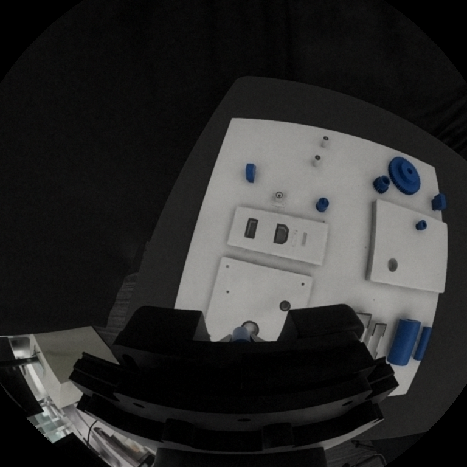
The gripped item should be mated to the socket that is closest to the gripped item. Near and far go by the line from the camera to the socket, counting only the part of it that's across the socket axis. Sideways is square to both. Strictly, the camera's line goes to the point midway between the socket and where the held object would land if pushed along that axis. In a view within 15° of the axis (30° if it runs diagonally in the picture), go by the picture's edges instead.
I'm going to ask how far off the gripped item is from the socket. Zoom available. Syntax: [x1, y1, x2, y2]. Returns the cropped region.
[180, 280, 280, 380]
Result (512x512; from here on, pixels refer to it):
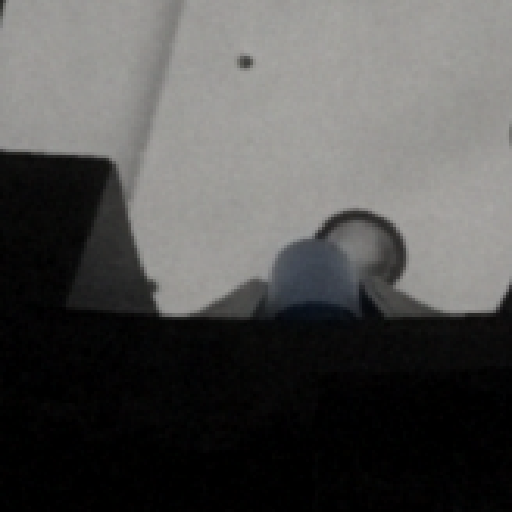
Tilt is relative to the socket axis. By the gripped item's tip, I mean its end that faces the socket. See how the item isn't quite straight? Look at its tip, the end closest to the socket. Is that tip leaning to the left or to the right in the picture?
Left
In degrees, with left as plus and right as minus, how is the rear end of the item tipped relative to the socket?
-7°
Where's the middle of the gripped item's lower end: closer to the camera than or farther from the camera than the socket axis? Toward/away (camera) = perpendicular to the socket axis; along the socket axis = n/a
Closer
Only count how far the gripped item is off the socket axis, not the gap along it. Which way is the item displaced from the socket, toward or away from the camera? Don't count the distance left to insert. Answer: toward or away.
toward
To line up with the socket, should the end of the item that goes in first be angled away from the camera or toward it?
toward
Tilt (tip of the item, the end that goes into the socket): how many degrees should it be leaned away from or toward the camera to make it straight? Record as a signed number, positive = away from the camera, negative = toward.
-8°
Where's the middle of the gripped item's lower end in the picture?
(312, 277)
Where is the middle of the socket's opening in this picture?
(358, 255)
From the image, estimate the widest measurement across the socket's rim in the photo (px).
75 px
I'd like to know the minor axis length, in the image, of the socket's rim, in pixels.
69 px
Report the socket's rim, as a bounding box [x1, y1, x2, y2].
[320, 220, 396, 289]
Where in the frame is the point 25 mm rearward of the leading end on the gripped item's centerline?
(313, 309)
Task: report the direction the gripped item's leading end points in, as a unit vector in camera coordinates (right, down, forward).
[0.03, 0.29, 0.96]
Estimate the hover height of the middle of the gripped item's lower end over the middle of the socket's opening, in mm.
35.9 mm
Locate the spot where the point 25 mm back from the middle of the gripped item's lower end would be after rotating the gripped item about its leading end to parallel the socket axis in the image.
(287, 318)
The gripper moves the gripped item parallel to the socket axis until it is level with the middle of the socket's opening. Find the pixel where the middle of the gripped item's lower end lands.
(338, 232)
